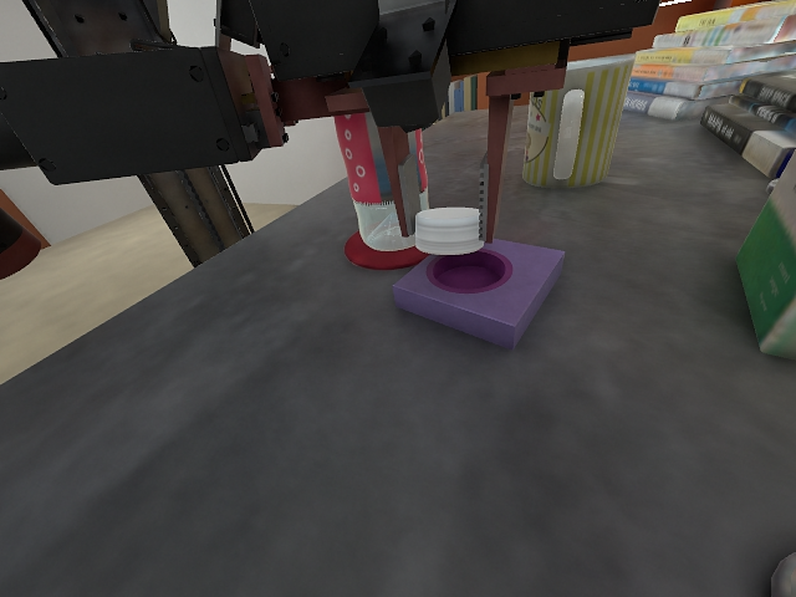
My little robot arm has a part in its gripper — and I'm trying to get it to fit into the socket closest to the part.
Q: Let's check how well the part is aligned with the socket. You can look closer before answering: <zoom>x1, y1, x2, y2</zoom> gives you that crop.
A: <zoom>380, 160, 590, 370</zoom>
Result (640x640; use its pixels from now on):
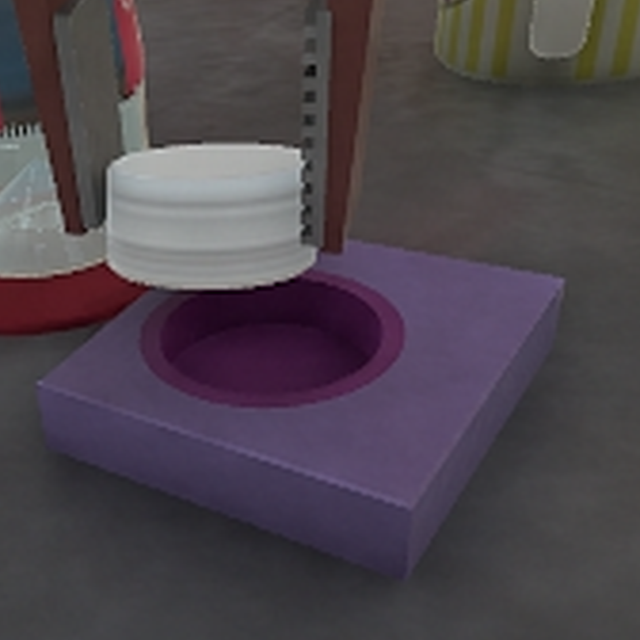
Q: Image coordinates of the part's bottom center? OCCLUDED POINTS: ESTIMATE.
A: (210, 260)
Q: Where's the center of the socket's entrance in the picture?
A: (268, 330)
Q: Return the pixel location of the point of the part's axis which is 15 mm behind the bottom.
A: (211, 182)
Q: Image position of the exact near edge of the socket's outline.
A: (273, 394)
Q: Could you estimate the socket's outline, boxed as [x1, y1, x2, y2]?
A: [158, 277, 383, 394]
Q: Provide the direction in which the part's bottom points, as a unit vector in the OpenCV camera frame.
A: [0.06, 0.91, 0.42]
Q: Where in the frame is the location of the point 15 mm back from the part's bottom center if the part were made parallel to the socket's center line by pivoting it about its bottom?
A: (206, 188)
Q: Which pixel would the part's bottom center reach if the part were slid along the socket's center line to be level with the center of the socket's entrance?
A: (213, 313)
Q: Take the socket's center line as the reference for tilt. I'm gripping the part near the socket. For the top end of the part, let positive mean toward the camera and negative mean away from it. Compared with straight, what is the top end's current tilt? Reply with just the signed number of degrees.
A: -12.5
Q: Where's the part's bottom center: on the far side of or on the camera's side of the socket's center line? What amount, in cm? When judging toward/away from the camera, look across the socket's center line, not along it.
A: Far side, 0.75 cm
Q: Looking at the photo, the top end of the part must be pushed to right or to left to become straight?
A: left
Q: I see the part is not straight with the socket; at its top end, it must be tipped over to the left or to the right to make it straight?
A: It must be tipped to the left.
